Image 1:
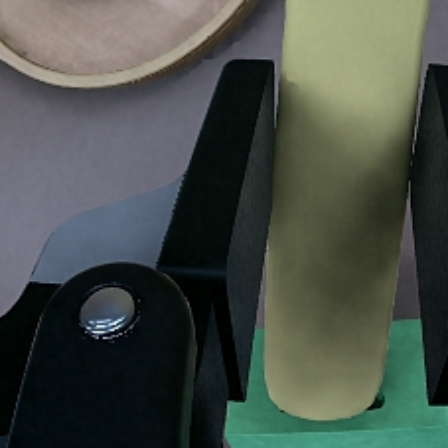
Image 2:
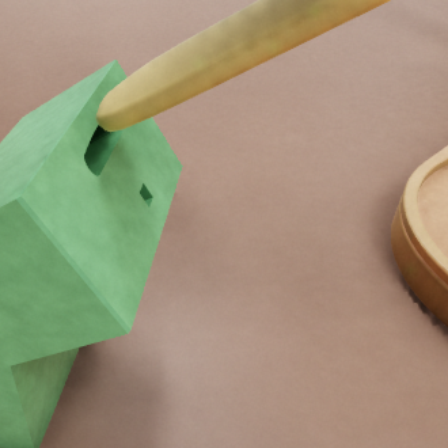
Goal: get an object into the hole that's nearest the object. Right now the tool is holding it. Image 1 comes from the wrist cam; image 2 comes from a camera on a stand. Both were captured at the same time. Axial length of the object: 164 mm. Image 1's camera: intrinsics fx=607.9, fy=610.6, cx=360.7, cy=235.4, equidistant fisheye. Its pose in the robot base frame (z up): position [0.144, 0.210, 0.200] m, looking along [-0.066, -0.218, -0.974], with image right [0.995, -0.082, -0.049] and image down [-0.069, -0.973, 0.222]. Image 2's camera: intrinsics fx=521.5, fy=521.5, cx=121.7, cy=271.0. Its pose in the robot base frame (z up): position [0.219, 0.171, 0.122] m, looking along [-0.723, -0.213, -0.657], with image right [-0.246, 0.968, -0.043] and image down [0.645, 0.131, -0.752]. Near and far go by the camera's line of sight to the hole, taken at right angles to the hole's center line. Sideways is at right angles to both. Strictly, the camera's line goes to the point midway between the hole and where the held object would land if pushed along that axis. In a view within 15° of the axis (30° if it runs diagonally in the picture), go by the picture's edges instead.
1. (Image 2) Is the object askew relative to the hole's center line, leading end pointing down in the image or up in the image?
up
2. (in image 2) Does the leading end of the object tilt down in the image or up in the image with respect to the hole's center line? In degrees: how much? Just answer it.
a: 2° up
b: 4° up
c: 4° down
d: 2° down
a
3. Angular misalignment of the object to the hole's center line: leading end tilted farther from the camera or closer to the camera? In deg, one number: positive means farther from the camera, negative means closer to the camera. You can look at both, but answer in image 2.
+11
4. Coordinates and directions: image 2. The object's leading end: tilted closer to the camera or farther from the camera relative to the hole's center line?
farther
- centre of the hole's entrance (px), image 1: (331, 403)
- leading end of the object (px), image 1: (320, 415)
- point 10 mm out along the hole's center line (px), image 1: (325, 381)
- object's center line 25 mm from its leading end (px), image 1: (325, 356)
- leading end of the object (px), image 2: (106, 107)
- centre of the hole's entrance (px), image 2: (106, 136)
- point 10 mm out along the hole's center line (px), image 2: (146, 114)
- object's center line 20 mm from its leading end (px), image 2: (187, 64)
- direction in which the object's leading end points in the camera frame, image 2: [-0.73, 0.17, 0.66]
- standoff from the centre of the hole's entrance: 2.5 mm
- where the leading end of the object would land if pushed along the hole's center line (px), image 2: (96, 113)
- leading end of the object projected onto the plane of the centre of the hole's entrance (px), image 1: (321, 420)
